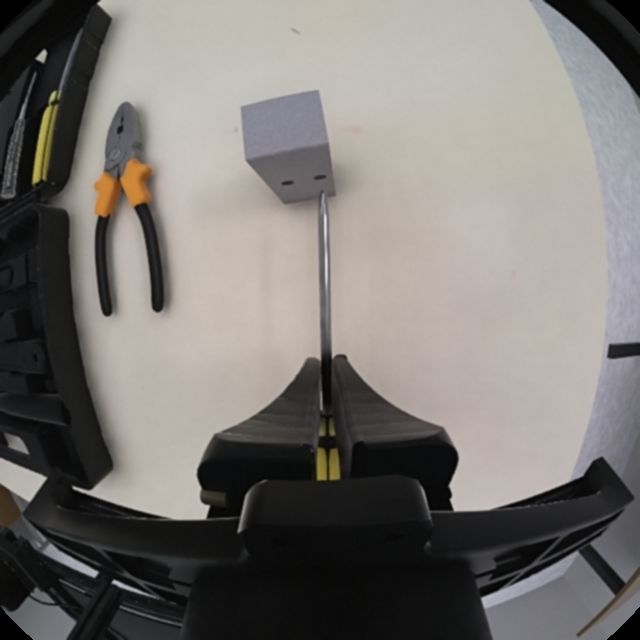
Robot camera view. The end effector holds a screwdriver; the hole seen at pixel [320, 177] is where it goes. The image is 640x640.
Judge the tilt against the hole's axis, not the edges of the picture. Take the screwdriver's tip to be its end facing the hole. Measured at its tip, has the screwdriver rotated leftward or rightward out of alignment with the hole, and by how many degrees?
Rightward, 7.0°
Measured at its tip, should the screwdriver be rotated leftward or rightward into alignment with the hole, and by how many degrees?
Leftward, 7.0°
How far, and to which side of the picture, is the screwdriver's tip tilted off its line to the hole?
7.0° to the right
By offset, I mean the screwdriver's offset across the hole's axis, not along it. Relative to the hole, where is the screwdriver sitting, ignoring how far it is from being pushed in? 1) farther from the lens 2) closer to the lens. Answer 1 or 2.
2
